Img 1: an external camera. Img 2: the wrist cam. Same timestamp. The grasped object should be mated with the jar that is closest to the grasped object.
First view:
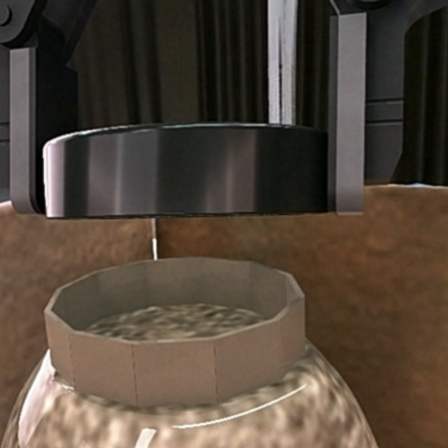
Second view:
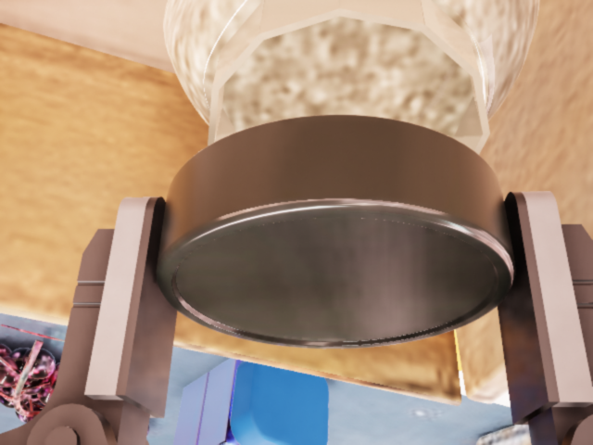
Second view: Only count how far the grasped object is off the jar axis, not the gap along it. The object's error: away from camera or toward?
Away from the camera.
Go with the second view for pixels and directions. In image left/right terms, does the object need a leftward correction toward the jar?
No
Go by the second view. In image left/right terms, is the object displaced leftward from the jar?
Yes
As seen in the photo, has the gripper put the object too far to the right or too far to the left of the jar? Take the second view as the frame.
It has put it too far to the left.
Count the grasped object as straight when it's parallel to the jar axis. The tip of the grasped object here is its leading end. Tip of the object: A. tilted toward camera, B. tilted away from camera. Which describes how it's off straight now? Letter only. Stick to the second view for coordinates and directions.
A
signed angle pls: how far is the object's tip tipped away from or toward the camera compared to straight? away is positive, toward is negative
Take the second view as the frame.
-13°
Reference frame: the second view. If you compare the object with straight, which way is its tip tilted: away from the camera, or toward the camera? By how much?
Toward the camera, 13 degrees
